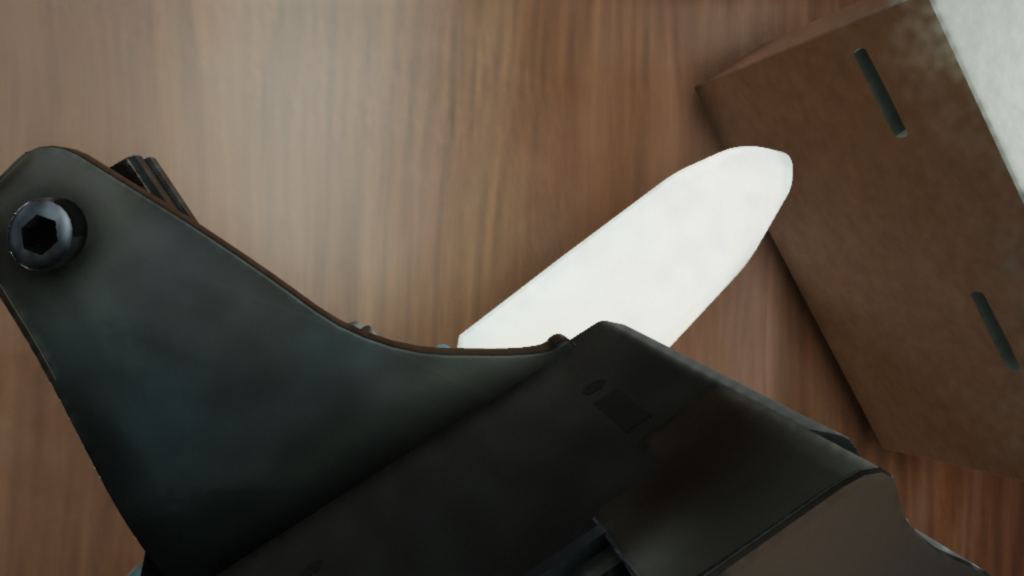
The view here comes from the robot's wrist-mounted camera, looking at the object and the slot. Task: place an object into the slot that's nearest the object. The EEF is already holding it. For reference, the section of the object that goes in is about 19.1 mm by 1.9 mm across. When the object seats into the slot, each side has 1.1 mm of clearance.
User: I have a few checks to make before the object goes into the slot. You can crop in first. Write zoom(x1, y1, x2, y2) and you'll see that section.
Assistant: zoom(474, 0, 1024, 550)
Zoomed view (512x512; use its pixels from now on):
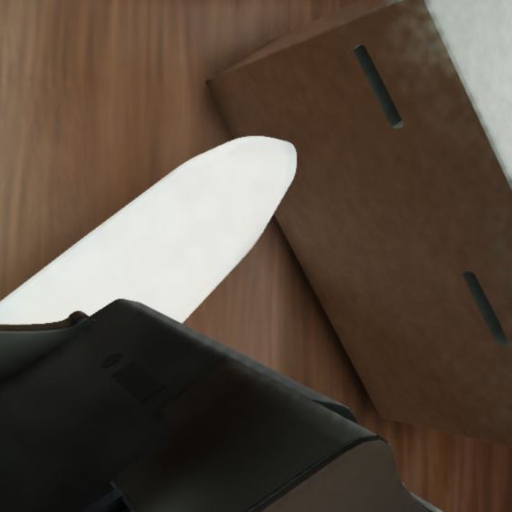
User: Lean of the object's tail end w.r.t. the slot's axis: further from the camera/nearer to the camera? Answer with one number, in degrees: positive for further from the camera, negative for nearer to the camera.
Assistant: -6.8
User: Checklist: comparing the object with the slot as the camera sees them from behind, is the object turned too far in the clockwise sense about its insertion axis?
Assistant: No
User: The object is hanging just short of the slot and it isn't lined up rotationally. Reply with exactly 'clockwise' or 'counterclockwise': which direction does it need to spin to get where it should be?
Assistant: clockwise
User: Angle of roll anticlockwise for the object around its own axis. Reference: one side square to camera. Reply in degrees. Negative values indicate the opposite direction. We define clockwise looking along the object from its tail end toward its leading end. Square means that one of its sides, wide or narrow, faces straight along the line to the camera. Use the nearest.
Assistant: -12.7
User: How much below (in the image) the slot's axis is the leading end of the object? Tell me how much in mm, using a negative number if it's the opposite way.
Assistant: 0.6
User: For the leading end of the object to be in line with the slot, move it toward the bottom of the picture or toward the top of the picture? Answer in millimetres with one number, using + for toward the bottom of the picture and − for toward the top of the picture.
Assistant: -0.6
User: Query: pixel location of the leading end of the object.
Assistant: (293, 148)
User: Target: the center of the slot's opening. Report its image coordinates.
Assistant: (378, 87)
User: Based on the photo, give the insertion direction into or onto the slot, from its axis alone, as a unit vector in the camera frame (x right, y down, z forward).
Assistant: [0.80, -0.53, 0.28]
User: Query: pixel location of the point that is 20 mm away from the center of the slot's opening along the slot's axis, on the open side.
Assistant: (316, 129)
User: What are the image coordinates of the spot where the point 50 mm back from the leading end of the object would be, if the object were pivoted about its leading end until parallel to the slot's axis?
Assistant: (116, 270)
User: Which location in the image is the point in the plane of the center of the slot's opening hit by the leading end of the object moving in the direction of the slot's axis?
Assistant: (378, 90)
